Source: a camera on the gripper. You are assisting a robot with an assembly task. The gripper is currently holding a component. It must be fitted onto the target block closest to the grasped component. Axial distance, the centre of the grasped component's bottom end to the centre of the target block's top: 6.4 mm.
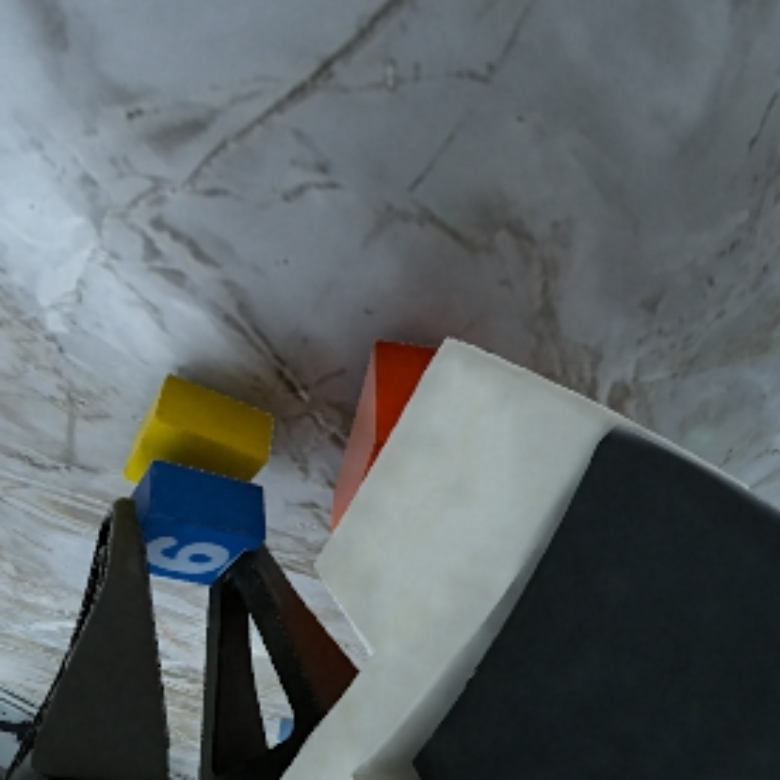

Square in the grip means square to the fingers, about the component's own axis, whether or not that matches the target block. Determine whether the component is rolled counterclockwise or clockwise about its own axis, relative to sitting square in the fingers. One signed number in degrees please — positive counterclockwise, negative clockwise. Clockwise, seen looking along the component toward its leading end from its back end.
-1.0
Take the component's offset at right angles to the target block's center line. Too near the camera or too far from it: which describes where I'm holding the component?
Too far from it.
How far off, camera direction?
3.1 mm too far from the camera.
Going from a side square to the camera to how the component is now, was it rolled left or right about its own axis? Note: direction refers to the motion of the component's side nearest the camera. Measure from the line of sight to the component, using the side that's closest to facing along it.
right
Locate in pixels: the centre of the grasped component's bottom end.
(187, 500)
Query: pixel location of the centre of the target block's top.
(191, 471)
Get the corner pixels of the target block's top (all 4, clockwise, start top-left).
(154, 418), (269, 462), (222, 516), (121, 479)
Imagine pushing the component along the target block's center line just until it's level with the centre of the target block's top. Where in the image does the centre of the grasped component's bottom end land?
(192, 479)
